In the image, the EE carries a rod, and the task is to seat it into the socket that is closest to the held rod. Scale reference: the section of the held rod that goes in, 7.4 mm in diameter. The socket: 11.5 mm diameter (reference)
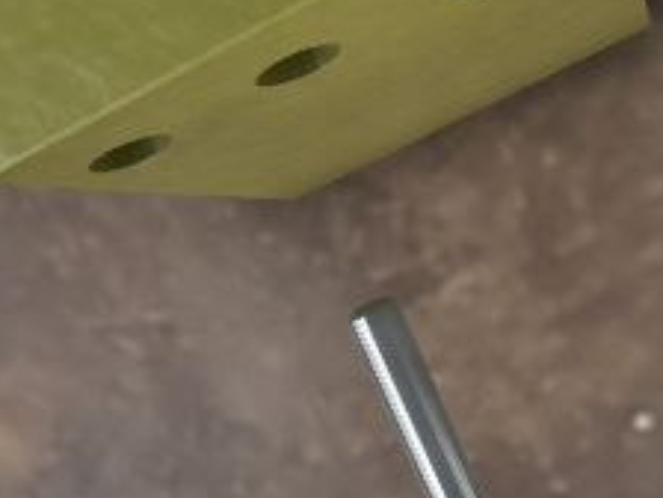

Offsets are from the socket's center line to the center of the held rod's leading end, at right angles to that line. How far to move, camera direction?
2.5 mm away from the camera.
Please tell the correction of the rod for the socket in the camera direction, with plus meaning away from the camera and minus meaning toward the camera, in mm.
+2.5 mm
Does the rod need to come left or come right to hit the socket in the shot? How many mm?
Right, 3.8 mm
